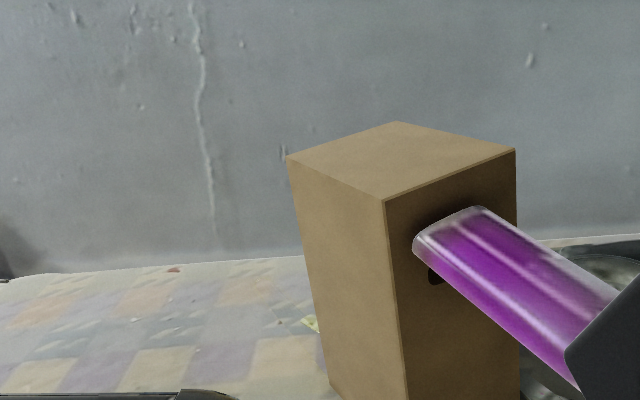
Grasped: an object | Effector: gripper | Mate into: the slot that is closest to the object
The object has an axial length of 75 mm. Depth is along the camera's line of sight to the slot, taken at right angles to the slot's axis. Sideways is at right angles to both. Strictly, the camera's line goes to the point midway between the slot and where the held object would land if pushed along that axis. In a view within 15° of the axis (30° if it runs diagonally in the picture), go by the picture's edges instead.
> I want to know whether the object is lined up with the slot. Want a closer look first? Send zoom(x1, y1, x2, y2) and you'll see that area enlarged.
zoom(320, 90, 630, 400)
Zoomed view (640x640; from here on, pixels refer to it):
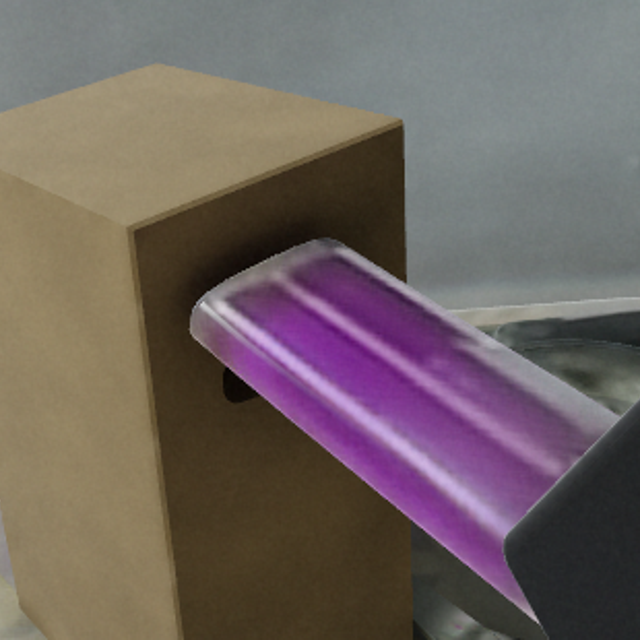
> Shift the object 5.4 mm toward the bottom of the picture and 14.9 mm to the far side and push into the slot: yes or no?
No. Swing the object's tail end 10° toward the top of the picture and 10° to the near side, pivoting on its leading end. Then make that move, and slide it straight in.
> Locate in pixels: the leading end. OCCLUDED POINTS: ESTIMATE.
[261, 282]
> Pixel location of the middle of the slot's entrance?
[296, 346]
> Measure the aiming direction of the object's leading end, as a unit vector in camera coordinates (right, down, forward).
[-0.52, -0.47, 0.71]
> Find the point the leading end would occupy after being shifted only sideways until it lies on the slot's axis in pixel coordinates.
[317, 357]
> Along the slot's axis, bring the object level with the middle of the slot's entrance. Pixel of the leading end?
[241, 272]
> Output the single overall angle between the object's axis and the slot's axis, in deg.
14
